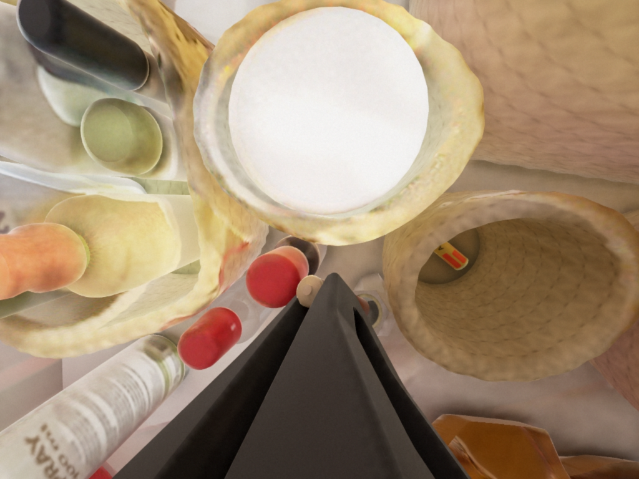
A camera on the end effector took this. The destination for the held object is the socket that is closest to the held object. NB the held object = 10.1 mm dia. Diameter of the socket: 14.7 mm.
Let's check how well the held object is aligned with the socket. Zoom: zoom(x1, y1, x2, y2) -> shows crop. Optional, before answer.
zoom(330, 270, 430, 370)
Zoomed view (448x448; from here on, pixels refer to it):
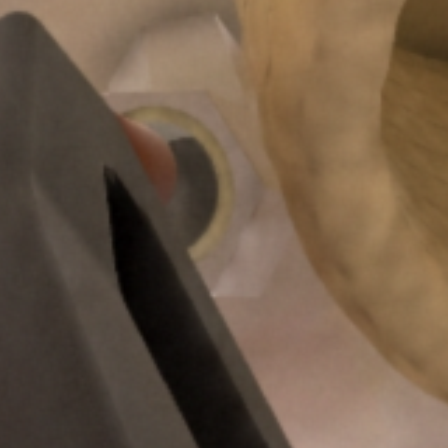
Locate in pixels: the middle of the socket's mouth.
[154, 187]
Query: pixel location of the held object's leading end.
[131, 175]
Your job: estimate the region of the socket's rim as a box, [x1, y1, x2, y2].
[93, 121, 218, 257]
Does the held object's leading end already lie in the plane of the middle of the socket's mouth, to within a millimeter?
No
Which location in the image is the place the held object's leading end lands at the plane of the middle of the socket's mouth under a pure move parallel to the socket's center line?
[169, 185]
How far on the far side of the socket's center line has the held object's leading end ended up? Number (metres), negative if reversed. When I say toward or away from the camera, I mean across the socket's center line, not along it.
-0.0017
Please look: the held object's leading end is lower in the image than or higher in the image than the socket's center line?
Higher
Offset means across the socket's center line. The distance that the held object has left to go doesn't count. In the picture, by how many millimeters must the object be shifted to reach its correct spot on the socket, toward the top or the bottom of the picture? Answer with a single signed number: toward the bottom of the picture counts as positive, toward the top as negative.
+0.7 mm
